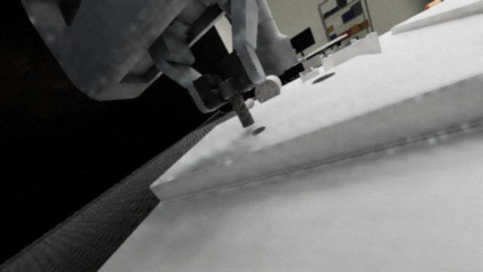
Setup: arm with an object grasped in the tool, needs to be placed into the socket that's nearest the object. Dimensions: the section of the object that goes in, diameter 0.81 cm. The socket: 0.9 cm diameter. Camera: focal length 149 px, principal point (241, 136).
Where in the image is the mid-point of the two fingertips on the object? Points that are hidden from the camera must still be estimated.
(235, 99)

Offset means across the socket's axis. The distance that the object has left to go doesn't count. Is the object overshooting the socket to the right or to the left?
left

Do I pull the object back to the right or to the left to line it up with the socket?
right

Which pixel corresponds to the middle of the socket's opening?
(257, 130)

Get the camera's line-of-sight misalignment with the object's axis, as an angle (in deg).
85

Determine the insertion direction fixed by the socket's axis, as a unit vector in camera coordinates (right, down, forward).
[0.49, 0.83, 0.27]

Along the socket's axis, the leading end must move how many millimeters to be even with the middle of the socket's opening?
2 mm

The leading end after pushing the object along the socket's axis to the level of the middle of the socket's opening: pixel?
(251, 128)

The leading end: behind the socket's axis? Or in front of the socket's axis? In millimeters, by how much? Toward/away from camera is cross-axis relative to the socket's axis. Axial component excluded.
11 mm behind

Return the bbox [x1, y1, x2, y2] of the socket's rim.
[250, 126, 265, 135]

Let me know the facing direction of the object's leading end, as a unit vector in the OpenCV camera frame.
[0.46, 0.88, 0.12]

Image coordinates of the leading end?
(249, 125)

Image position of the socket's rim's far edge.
(256, 128)

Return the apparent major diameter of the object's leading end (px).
13

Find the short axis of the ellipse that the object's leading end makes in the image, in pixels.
1

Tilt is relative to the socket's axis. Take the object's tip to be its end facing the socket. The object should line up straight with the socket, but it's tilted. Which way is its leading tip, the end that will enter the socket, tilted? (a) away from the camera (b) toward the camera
b
